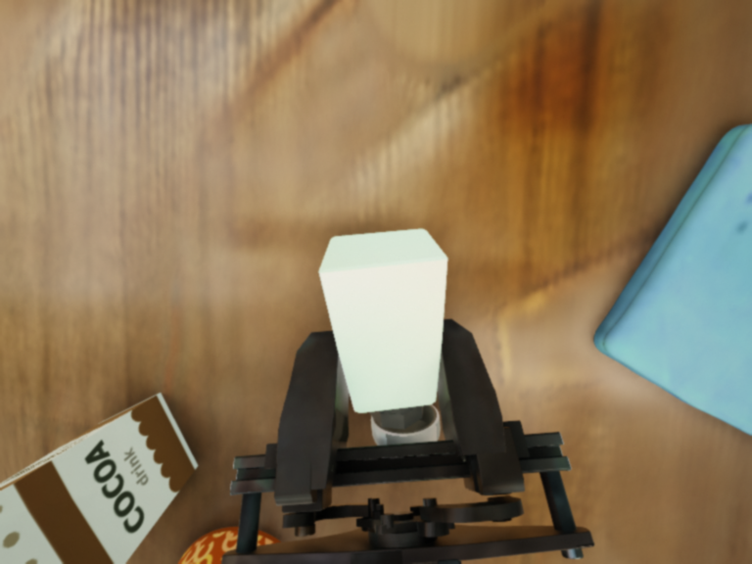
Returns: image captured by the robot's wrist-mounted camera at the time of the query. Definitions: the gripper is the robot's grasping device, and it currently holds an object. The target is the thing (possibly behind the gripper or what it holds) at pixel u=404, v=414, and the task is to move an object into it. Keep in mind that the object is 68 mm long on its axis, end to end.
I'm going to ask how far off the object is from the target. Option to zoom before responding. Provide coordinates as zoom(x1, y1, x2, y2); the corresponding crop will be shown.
zoom(230, 180, 520, 470)
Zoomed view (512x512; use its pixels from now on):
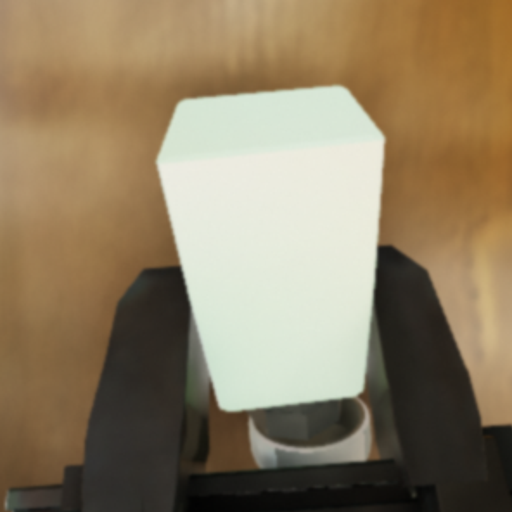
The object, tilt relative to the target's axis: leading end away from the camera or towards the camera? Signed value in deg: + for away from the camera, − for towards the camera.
15
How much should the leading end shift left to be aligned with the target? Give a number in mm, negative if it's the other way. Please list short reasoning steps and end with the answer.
Leading end at (294, 401), target at (308, 413)
Gap along the axis ≈ 3.4 mm
Pushed straight in, it lands at (295, 415)
Its miss has a component of 13.0 px left
Scale that way ≈ 4.38 px/mm
Offset = 13.0 / 4.38 = 3.0 mm
Answer: -3.0
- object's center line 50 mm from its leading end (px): (278, 204)
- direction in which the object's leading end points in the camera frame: [0.09, 0.91, 0.40]
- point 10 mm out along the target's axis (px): (305, 372)
